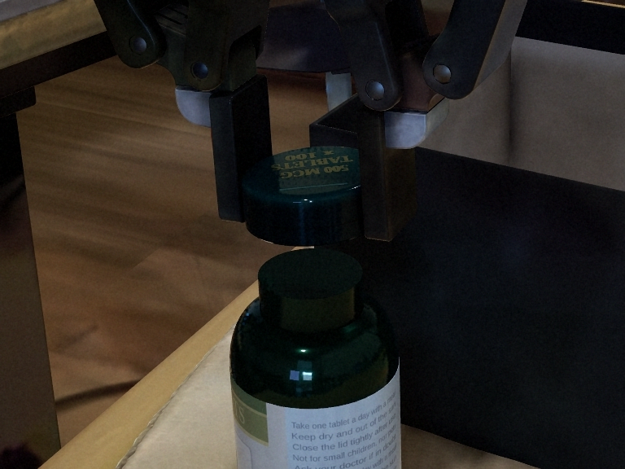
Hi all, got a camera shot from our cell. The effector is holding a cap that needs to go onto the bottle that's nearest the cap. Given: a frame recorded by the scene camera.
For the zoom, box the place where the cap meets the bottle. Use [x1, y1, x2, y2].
[120, 120, 440, 440]
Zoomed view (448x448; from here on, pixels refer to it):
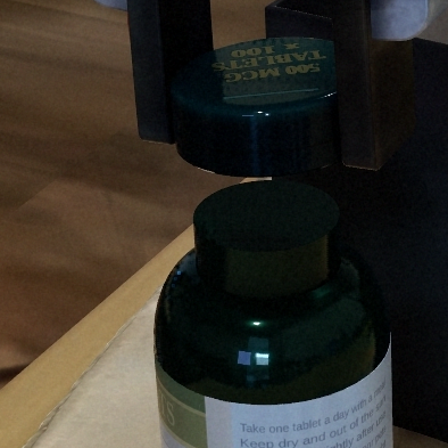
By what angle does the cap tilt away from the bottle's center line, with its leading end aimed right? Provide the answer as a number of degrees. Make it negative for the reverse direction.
3.0
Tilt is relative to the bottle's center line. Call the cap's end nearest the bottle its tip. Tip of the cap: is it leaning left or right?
Right.
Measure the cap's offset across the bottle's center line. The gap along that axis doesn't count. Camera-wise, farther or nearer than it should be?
Nearer
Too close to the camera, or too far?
Too close.
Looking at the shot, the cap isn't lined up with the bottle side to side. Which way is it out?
Right
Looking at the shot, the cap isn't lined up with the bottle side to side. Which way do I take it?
Left
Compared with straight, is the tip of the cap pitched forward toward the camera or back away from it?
The tip is pitched forward toward the camera.
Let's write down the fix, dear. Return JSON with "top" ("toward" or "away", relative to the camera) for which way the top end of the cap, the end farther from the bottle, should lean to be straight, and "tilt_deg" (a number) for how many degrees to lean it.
{"top": "toward", "tilt_deg": 4.6}
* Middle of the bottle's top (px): [266, 214]
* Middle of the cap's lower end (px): [276, 137]
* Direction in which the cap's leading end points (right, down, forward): [0.09, 0.91, 0.39]
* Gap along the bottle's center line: 2.42 cm
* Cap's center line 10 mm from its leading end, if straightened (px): [274, 91]
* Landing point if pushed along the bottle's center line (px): [280, 243]
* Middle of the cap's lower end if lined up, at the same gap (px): [261, 110]
